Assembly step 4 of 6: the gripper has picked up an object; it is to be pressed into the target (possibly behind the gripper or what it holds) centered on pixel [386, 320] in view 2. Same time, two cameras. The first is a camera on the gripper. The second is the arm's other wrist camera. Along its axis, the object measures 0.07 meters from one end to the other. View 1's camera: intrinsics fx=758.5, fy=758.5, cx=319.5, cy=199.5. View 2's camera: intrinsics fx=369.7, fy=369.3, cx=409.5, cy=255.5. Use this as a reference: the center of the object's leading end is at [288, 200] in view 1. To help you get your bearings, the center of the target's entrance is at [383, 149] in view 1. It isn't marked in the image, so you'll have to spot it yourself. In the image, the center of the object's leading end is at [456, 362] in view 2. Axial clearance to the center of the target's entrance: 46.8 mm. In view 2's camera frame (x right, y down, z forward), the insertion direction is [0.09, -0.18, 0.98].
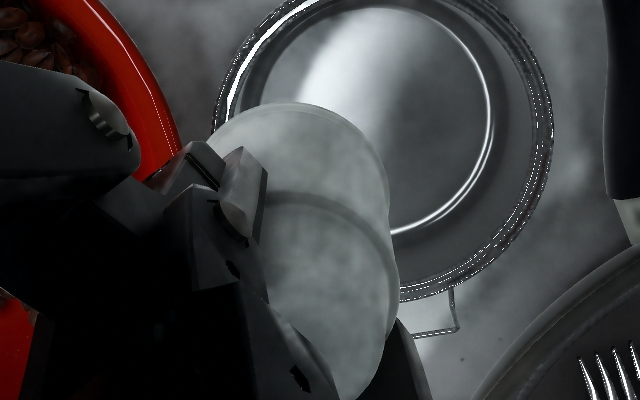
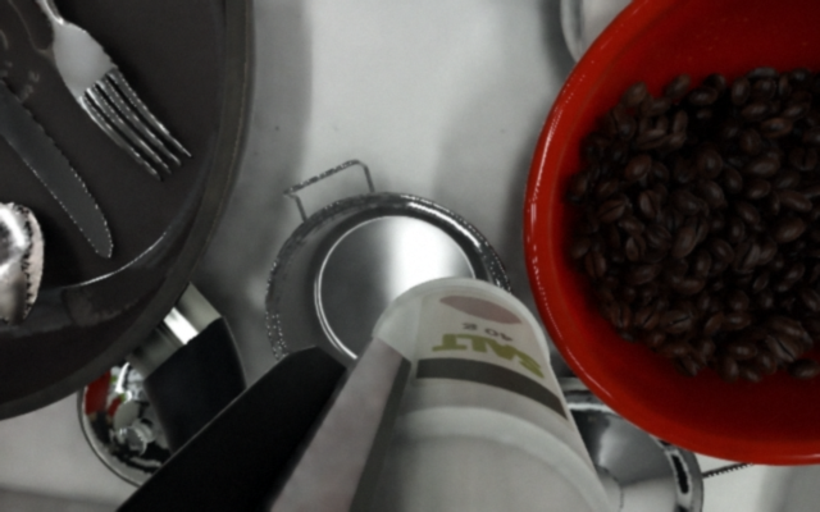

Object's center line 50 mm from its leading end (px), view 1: [287, 295]
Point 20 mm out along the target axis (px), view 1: [390, 167]
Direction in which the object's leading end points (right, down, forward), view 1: [-0.04, -0.32, 0.95]
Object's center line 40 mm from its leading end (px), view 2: [459, 479]
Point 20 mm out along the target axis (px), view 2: [377, 340]
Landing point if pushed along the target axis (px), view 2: [452, 306]
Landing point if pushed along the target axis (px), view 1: [291, 150]
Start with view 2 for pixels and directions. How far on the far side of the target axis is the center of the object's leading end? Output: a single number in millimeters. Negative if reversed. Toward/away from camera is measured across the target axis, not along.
-11
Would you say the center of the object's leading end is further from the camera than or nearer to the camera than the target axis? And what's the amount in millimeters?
Nearer, 11 mm
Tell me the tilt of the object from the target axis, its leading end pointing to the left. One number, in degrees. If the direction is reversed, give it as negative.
-1
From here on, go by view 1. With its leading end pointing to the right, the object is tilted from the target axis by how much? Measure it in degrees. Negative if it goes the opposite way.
-1
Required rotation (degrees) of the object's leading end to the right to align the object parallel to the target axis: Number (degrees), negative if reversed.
1
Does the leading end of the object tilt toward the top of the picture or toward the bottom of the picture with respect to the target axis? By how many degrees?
Up, 1 degree
